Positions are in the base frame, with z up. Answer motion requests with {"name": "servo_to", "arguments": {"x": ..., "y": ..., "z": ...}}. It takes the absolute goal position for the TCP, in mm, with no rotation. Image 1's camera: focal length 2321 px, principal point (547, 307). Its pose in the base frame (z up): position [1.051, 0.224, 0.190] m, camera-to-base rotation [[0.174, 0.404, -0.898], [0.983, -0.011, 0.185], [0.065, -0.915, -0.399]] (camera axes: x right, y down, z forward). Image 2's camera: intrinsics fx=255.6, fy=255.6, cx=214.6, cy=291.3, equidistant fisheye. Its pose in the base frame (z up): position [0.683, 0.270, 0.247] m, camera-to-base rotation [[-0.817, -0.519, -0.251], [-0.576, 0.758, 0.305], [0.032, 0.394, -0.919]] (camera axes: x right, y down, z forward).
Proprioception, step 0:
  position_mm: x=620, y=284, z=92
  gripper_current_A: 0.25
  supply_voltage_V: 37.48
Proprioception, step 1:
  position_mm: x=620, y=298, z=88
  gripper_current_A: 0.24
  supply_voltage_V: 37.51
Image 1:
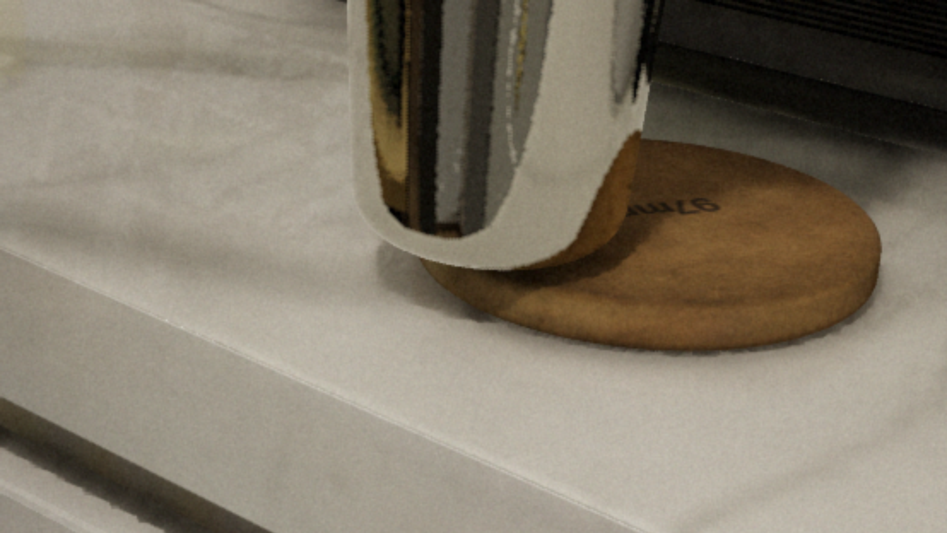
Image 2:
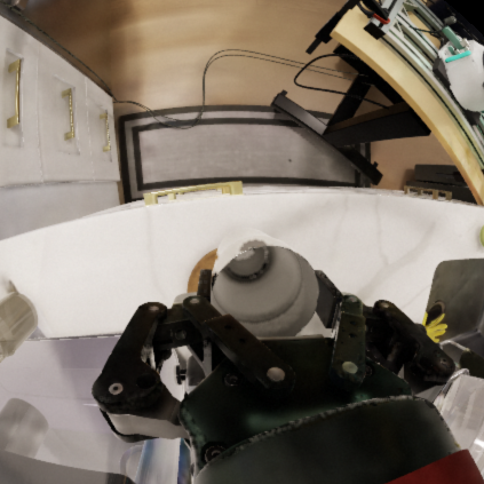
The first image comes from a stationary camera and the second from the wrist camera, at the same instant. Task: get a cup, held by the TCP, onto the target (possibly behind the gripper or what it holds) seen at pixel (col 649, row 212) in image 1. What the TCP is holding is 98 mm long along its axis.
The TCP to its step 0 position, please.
{"name": "servo_to", "arguments": {"x": 620, "y": 284, "z": 92}}
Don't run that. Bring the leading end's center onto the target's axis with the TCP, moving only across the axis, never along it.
{"name": "servo_to", "arguments": {"x": 602, "y": 336, "z": 88}}
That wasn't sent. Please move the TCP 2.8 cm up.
{"name": "servo_to", "arguments": {"x": 620, "y": 298, "z": 116}}
